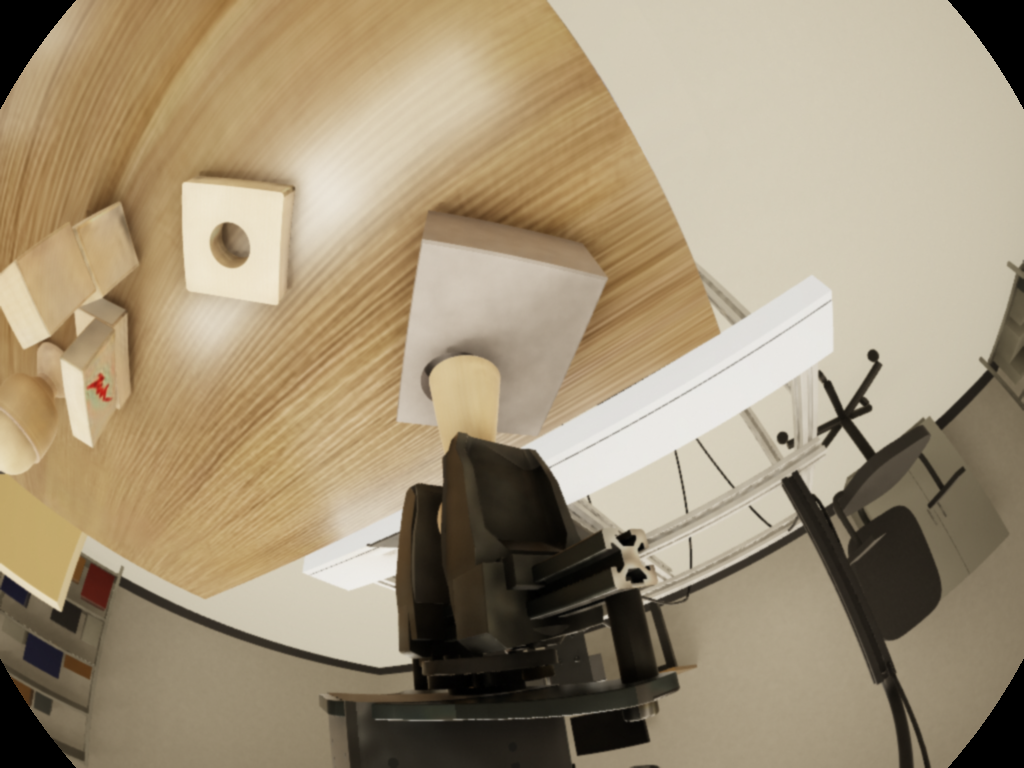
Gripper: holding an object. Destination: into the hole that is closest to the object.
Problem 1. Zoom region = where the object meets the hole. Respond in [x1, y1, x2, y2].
[370, 280, 550, 460]
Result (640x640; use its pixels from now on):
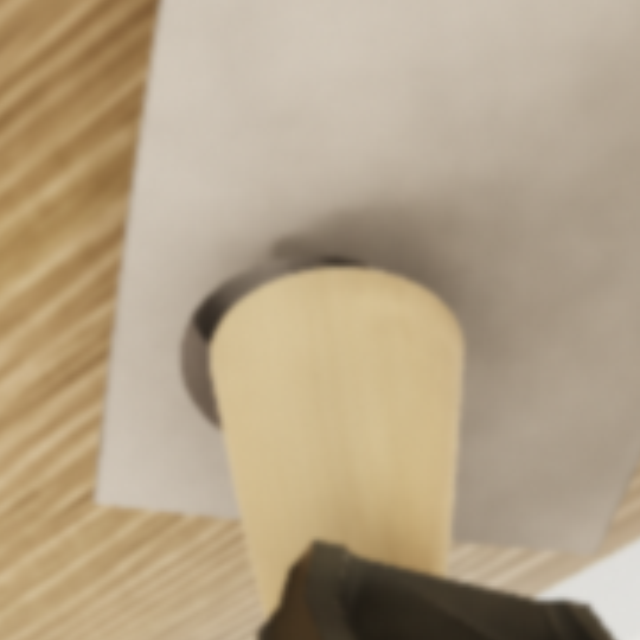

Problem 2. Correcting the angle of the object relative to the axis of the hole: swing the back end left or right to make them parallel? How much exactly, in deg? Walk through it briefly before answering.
Leading end at (336, 355)
20 mm back along its center line: (348, 528)
If it were straight, that would be at (345, 506)
The difference has a component of 1.7 px right
At about 11.59 px/mm, that's 1.7 / 11.59 = 0.1 mm
Its back end leans asin(0.1 / 20) = 0° that way
=> 0 deg

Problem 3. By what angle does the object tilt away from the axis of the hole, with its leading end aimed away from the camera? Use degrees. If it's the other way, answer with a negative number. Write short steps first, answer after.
If it were straight, the object would be seen about 40° from end-on
It's seen about 49° from end-on
Its back end leans 49 - 40 = 9° away from the camera, so its leading end points toward the camera
=> -9

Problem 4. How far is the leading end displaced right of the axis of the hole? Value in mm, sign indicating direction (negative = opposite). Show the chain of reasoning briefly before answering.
Leading end at (336, 355), hole at (311, 362)
Gap along the axis ≈ 4.7 mm
Pushed straight in, it lands at (335, 324)
Its miss has a component of 25.4 px right
Scale that way ≈ 10.05 px/mm
Offset = 25.4 / 10.05 = 2.5 mm
=> 2.5

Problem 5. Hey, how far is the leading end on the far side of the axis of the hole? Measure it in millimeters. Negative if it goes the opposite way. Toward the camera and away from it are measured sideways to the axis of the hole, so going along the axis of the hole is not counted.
-4.8

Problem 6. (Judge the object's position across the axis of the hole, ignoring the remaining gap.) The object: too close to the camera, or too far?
Too close

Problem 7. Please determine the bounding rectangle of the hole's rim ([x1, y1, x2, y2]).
[180, 256, 441, 456]

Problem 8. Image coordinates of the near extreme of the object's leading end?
(334, 265)

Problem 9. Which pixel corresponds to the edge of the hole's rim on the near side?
(306, 255)

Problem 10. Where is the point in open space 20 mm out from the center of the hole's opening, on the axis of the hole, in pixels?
(316, 506)

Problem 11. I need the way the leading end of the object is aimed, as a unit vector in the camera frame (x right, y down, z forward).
[-0.12, -0.76, 0.64]

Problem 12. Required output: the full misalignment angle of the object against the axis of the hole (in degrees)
9 deg
